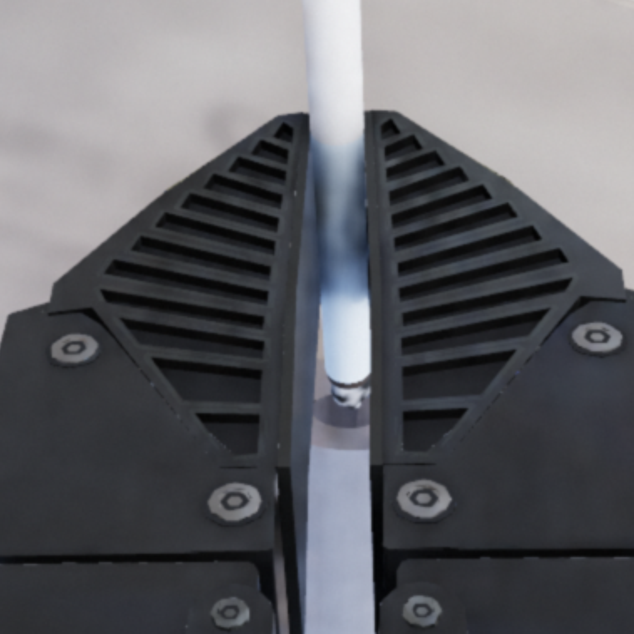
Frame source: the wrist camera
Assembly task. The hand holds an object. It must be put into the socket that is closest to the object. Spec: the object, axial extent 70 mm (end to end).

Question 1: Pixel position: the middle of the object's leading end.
(350,401)
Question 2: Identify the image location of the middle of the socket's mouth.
(346,409)
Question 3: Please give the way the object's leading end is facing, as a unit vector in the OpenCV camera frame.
[0.06, 0.77, 0.64]
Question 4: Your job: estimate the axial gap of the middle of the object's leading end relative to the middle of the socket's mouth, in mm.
2 mm
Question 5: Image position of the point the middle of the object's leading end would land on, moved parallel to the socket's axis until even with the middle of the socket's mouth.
(349,416)
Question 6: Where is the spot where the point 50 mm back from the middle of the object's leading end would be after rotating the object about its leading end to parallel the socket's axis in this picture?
(362,67)
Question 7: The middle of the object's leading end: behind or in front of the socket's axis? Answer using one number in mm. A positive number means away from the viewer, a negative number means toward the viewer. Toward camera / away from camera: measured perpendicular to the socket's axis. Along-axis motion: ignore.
-2
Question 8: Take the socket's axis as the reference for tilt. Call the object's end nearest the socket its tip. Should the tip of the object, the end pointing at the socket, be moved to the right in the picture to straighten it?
No
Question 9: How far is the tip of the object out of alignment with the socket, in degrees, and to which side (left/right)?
3 degrees, right
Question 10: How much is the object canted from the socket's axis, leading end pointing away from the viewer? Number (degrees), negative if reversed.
18
